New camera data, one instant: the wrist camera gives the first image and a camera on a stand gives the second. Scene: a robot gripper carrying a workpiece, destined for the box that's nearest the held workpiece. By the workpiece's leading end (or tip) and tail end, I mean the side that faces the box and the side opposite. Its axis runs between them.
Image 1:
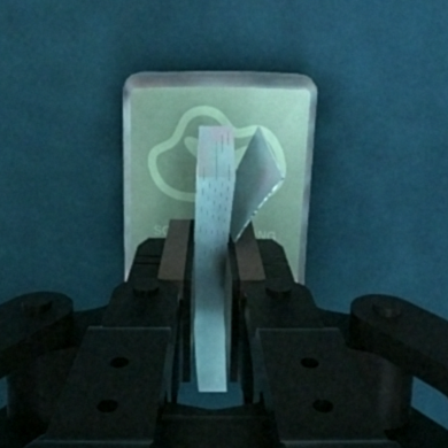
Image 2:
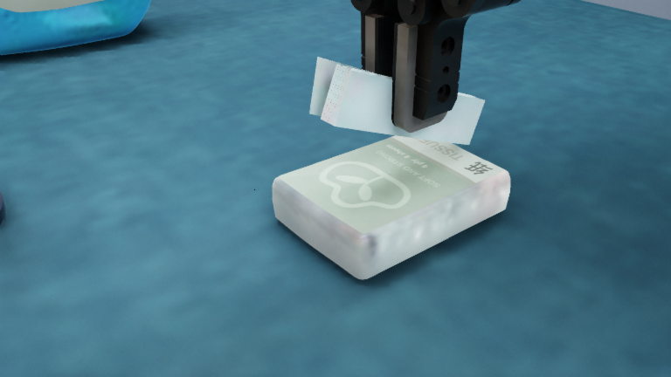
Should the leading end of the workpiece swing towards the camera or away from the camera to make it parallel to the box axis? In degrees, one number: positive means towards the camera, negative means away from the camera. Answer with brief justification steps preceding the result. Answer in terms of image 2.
Leading end at [399, 132]
10 mm back along its center line: [408, 106]
If it were straight, that would be at [401, 107]
The difference has a component of 2.9 px away from the camera
At about 1.07 px/mm, that's 2.9 / 1.07 = 2.7 mm
Its tail end leans asin(2.7 / 10) = 16° that way, so its leading end points towards the camera
Answer: -16
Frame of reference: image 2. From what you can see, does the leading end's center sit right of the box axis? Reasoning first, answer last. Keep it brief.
Leading end at [399, 132], box at [393, 171]
Gap along the axis ≈ 15.6 mm
Pushed straight on, it lands at [397, 169]
Its miss has a component of 3.8 px right
Scale that way ≈ 2.64 px/mm
Offset = 3.8 / 2.64 = 1.4 mm
Answer: Yes
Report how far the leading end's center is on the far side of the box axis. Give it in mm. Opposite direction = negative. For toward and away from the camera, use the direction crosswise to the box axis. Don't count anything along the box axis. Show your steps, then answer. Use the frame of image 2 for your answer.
Image 2: leading end at [399, 132], box at [393, 171]
Image 1: leading end at [218, 242], box at [217, 213]
Let g be the gap along the axis, d the offset away from image 2's camera, and s the offset to the right in image 2
s ≈ 1.5 mm
In image 2 it looks 14.5 mm out along the axis: 0.88 g + 0.48 d = 14.5
In image 1 it looks 0.2 mm across the axis (right is positive): 0.7 d - 0.72 s = 0.2
Solving: g = 15.5 mm, d = 1.8 mm
Answer: +1.8
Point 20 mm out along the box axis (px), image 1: [217, 241]
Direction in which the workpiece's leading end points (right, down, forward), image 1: [-0.02, -0.56, 0.83]
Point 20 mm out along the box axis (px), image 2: [396, 123]
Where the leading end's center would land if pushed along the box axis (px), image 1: [218, 221]
